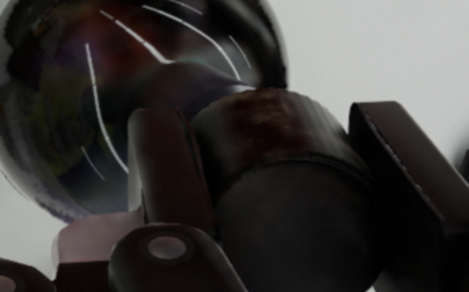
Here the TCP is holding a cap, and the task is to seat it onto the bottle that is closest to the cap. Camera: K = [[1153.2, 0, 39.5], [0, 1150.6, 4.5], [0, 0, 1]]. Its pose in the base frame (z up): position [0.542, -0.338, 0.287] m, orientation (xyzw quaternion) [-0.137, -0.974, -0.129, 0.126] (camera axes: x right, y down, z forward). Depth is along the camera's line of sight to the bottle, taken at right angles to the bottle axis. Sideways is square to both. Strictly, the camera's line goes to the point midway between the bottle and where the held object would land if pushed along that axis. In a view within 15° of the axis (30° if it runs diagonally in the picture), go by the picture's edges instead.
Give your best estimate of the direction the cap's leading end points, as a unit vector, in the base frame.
[-0.28, -0.06, -0.96]
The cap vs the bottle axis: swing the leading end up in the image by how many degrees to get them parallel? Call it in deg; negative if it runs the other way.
-15
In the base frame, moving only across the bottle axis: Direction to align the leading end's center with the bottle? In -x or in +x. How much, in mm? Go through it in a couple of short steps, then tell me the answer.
Move down in the image ≈ 0.9 mm, along [0.81, 0.59, 0.00]
Move away from the camera ≈ 1.4 mm, along [-0.59, 0.81, 0.00]
x: 0.9 × 0.81 + 1.4 × -0.59 = -0.1 mm
Final answer: -x, 0.1 mm
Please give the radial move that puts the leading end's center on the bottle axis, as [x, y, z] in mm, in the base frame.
[-0.1, 1.7, 0.0]
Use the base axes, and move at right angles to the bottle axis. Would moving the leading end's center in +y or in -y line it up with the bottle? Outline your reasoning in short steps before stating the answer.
Move down in the image ≈ 0.9 mm, along [0.81, 0.59, 0.00]
Move away from the camera ≈ 1.4 mm, along [-0.59, 0.81, 0.00]
y: 0.9 × 0.59 + 1.4 × 0.81 = 1.7 mm
Final answer: +y
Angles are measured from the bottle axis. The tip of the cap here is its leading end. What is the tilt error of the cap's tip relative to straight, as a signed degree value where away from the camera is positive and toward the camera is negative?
+7°
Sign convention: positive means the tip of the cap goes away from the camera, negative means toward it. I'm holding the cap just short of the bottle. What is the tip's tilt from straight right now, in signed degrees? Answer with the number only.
7
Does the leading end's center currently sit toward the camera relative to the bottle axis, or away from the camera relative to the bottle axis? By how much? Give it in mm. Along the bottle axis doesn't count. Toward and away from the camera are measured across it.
toward, 1.4 mm
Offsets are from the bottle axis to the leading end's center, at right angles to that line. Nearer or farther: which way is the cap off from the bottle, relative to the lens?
Nearer
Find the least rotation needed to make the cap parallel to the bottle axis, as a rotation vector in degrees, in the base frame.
[4, -16, 0]
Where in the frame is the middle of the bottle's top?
[227, 153]
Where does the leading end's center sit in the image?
[259, 170]
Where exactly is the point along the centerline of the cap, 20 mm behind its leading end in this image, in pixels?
[291, 245]
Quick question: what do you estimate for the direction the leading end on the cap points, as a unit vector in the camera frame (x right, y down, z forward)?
[-0.03, -0.35, 0.94]
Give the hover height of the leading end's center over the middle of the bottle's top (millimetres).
11.5 mm
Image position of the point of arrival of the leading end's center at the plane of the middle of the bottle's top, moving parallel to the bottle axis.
[225, 144]
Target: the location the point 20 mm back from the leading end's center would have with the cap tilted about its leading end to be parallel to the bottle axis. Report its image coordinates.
[330, 224]
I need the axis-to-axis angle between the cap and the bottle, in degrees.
16°
